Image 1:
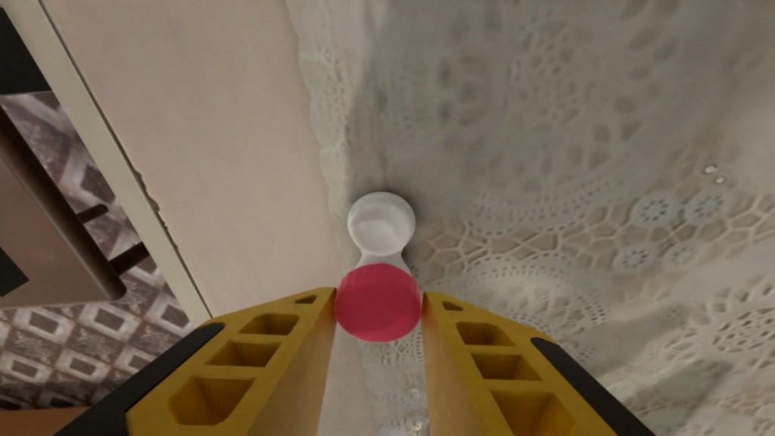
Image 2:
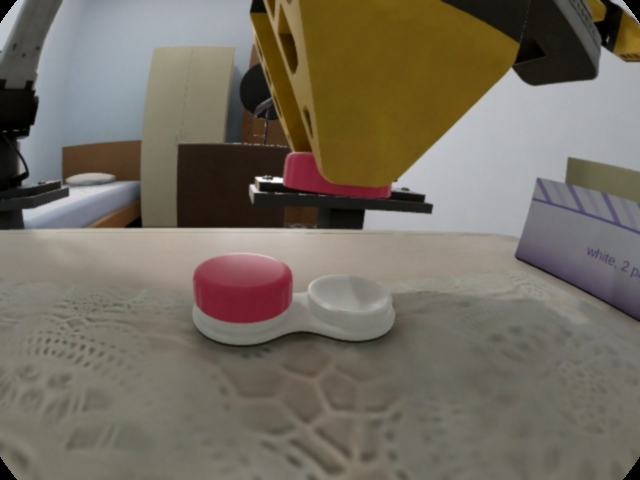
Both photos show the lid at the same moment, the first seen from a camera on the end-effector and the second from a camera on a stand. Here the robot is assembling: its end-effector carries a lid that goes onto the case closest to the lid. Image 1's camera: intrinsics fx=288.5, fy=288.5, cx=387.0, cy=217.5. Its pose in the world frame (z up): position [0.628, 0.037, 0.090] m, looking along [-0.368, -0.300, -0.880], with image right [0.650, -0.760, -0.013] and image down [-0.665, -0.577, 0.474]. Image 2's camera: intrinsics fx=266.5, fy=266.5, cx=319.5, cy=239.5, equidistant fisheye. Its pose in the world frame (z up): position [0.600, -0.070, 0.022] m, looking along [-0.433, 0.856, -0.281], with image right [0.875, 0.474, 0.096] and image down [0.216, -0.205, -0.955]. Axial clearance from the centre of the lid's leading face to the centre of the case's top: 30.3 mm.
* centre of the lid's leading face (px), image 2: (336, 189)
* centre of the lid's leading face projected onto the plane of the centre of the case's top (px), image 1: (381, 247)

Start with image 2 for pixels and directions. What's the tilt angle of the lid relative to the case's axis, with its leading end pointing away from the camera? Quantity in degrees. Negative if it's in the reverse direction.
0
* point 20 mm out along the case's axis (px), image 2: (360, 228)
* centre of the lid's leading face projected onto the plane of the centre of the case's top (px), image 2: (324, 292)

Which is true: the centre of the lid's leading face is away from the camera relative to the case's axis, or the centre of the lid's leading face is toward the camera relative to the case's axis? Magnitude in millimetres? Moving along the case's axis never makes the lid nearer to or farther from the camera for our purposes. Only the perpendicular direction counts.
toward, 2.9 mm

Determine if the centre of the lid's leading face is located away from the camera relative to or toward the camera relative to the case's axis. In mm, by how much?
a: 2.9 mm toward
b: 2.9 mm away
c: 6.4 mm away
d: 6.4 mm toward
a
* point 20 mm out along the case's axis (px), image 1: (379, 259)
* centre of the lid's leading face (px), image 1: (378, 296)
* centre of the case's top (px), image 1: (380, 231)
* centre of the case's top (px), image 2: (350, 291)
